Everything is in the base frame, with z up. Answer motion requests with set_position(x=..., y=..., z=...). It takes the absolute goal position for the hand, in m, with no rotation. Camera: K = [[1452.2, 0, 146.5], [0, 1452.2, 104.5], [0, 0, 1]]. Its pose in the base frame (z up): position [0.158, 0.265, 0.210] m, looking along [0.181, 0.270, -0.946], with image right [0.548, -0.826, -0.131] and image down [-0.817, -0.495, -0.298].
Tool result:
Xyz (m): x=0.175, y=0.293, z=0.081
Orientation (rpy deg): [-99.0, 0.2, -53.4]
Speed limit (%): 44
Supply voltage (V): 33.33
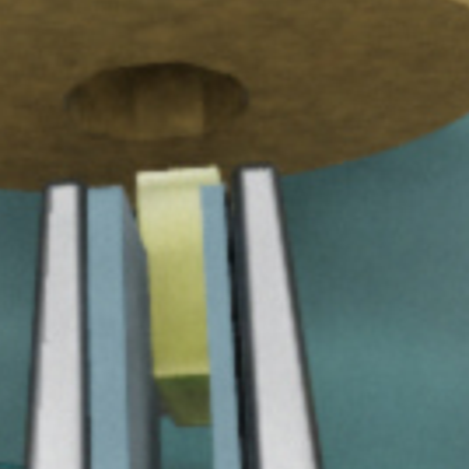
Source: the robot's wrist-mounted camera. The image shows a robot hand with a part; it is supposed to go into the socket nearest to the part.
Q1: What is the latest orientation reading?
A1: [-99.0, 0.2, -53.4]
